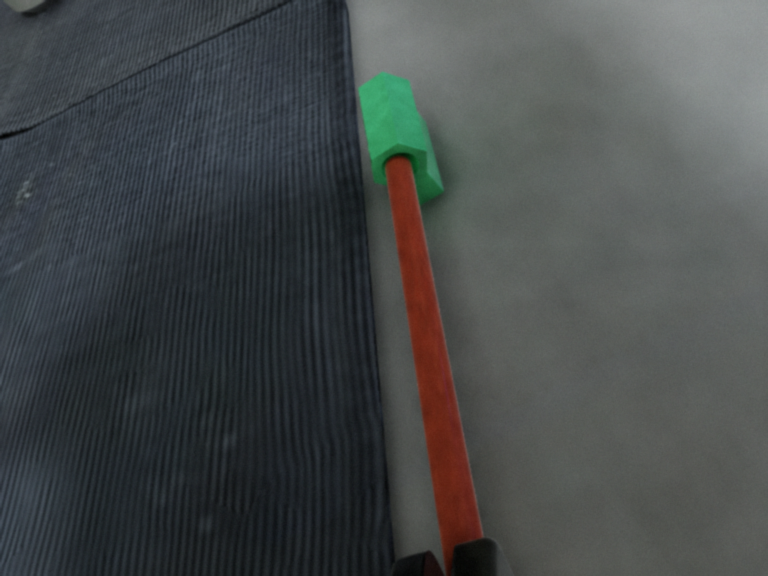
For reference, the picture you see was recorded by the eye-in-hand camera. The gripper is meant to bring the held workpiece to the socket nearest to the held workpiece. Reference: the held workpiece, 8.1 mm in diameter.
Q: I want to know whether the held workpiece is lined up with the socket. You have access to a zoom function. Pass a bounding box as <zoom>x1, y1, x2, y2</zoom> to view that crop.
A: <zoom>320, 120, 450, 250</zoom>
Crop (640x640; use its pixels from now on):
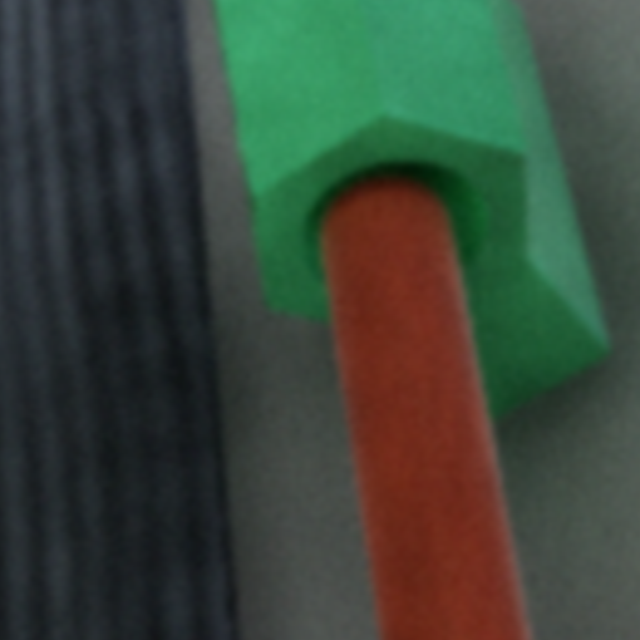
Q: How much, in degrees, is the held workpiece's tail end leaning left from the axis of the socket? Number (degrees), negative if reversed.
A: 1
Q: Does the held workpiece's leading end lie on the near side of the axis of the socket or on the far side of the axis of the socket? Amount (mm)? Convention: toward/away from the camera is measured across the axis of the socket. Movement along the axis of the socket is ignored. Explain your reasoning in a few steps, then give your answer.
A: Leading end at (383, 224), socket at (394, 232)
Gap along the axis ≈ 1.1 mm
Pushed straight in, it lands at (381, 212)
Its miss has a component of 22.6 px to the near side
Scale that way ≈ 11.83 px/mm
Offset = 22.6 / 11.83 = 1.9 mm
Final answer: Near side, 1.9 mm
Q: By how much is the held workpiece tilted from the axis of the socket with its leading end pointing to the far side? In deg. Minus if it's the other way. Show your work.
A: If it were straight, the held workpiece would be seen about 44° from end-on
It's seen about 39° from end-on
Its tail end leans 44 - 39 = 5° to the near side, so its leading end points to the far side
Final answer: 5
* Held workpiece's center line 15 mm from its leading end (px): (411, 384)
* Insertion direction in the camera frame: [-0.13, -0.80, 0.59]
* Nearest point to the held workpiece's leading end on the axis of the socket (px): (396, 244)
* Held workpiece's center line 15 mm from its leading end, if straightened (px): (421, 399)
